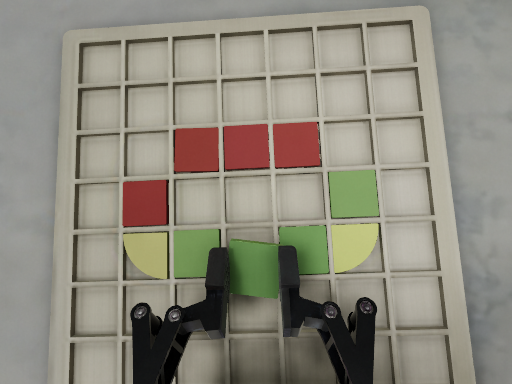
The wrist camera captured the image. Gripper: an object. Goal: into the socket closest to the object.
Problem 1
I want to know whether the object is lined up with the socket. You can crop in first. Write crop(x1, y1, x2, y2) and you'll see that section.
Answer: crop(180, 200, 310, 330)
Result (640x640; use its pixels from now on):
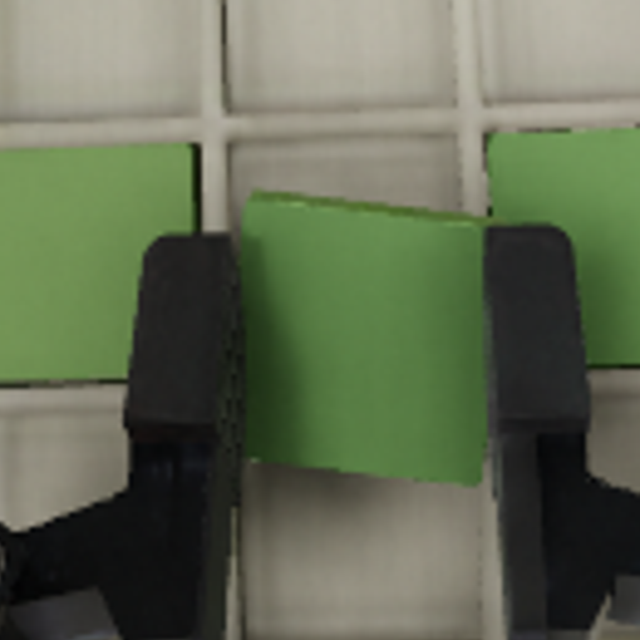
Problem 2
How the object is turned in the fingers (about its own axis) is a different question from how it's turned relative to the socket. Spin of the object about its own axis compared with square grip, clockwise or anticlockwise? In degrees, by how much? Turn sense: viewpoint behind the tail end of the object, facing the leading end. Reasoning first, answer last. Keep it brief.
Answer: Across its leading end, its midline runs from [235, 315] to [495, 346]
Square in the fingers, that would run from [235, 334] to [496, 327]
So it's rolled about 9° clockwise
Answer: clockwise, 9 degrees
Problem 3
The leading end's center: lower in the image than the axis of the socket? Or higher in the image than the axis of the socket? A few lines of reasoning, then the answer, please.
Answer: Leading end at [365, 330], socket at [346, 256]
Gap along the axis ≈ 17.8 mm
Pushed straight in, it lands at [373, 304]
Its miss has a component of 48.3 px toward the bottom of the picture
Scale that way ≈ 9.13 px/mm
Offset = 48.3 / 9.13 = 5.3 mm
Answer: lower
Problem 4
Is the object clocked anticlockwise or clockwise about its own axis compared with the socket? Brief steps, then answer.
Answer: Across its leading end, its midline runs from [235, 315] to [495, 346]
Matched to the socket, that would run from [235, 335] to [496, 325]
So it's rolled about 9° clockwise
Answer: clockwise
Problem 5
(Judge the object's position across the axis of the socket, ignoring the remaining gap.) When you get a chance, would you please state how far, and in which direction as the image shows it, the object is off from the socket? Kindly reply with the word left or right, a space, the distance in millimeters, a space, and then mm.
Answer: right 3.1 mm
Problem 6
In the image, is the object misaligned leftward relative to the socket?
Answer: No
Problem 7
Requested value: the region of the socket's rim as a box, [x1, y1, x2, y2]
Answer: [224, 131, 471, 383]
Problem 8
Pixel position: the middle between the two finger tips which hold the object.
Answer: [361, 299]
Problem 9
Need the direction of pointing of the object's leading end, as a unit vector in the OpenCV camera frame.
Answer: [0.03, -0.09, 1.00]
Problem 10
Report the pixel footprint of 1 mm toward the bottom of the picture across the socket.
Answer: 9.1
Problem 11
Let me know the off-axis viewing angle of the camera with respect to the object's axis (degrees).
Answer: 20 degrees
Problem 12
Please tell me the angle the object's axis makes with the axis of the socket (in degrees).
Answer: 11 degrees
